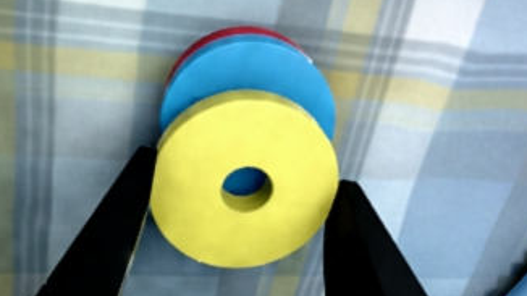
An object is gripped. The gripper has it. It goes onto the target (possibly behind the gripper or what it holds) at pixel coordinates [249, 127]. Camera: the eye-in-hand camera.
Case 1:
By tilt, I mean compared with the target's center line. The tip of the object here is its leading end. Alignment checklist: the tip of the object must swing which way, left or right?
right
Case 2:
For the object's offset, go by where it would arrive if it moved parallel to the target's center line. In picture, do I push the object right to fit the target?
Yes
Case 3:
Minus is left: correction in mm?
4 mm
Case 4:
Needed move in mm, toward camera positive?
9 mm
